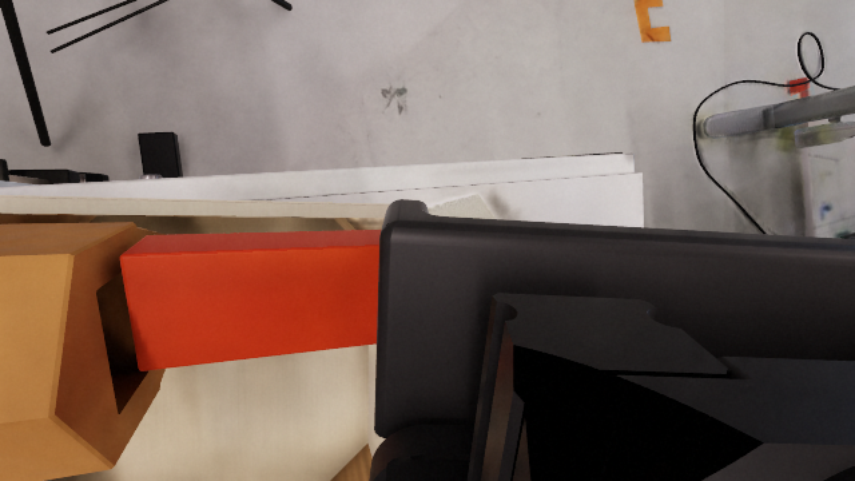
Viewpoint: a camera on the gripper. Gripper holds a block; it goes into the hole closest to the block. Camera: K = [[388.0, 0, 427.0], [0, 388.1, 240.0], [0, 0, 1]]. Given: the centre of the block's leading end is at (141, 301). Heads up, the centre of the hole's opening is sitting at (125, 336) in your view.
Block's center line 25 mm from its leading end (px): (259, 293)
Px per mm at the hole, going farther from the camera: 2.0
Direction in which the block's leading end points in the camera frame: [-0.95, 0.03, -0.31]
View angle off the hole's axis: 69 degrees
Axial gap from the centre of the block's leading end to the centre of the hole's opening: 3.6 mm
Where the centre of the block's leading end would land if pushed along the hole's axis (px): (123, 302)
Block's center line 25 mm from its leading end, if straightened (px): (259, 293)
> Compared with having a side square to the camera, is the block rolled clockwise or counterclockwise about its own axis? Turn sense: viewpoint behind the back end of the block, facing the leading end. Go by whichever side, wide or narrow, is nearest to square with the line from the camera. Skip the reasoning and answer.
Counterclockwise
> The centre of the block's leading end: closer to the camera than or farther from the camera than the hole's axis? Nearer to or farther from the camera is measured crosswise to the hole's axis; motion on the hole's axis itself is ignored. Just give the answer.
Closer
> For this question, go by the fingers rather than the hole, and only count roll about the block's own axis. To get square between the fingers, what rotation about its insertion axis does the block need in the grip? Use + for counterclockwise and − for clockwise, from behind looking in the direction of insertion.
3°
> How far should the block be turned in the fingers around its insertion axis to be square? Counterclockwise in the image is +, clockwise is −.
3°
